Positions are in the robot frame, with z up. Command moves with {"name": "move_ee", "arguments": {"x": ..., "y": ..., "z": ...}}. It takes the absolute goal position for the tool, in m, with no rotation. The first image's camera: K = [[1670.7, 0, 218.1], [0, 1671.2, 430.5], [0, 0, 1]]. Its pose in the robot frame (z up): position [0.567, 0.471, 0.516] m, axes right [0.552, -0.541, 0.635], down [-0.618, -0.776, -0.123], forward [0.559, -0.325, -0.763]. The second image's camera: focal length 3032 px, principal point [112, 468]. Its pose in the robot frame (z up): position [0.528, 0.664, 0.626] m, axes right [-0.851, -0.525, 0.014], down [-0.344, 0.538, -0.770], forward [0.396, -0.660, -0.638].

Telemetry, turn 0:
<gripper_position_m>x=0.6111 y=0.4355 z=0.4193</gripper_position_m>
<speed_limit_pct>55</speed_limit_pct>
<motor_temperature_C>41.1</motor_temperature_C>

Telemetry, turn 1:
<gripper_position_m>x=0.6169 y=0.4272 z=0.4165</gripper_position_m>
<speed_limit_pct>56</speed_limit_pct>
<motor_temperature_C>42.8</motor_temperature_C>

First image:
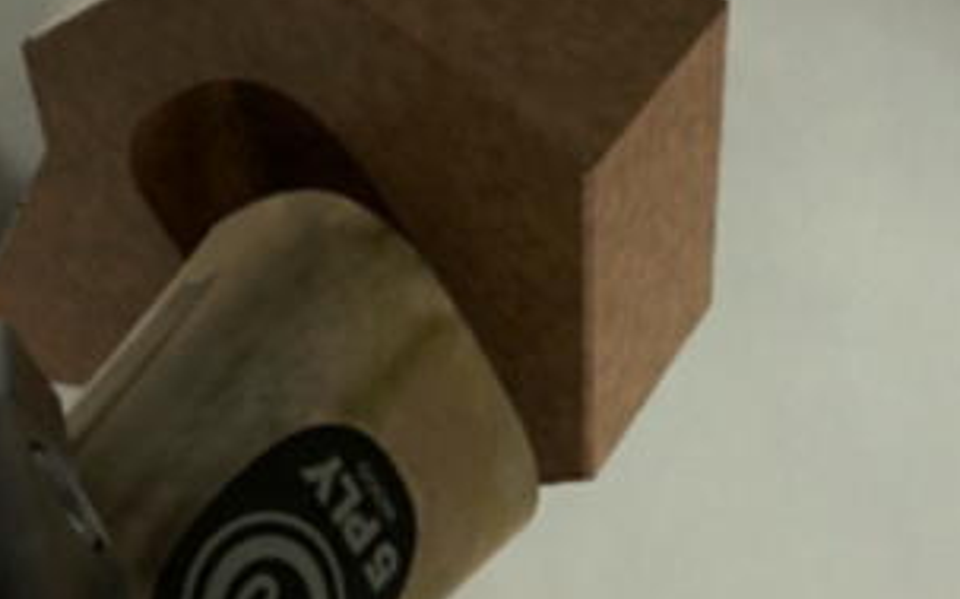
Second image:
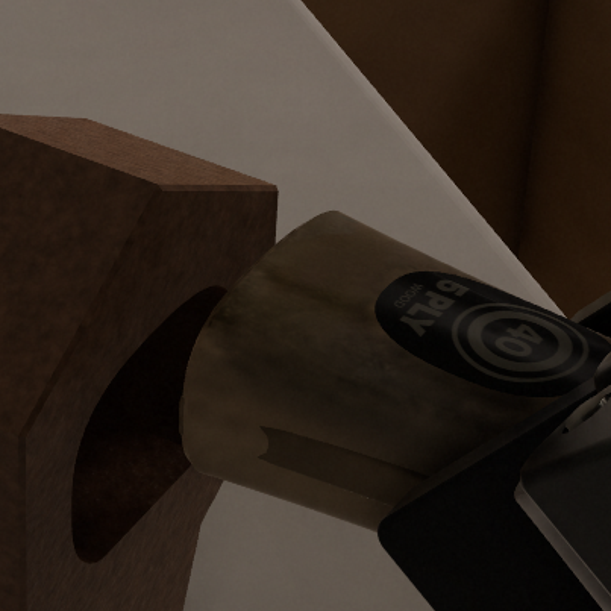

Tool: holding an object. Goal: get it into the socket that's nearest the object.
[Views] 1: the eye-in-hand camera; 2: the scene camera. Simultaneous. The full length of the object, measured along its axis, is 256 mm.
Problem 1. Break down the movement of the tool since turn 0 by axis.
x=0.0058 y=-0.0083 z=-0.0028
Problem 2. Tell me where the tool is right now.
x=0.6169 y=0.4272 z=0.4165
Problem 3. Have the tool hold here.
{"name": "move_ee", "arguments": {"x": 0.6169, "y": 0.4272, "z": 0.4165}}
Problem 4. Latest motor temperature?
42.8 C
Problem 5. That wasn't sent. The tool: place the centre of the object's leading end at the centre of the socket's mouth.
{"name": "move_ee", "arguments": {"x": 0.6254, "y": 0.4347, "z": 0.4055}}
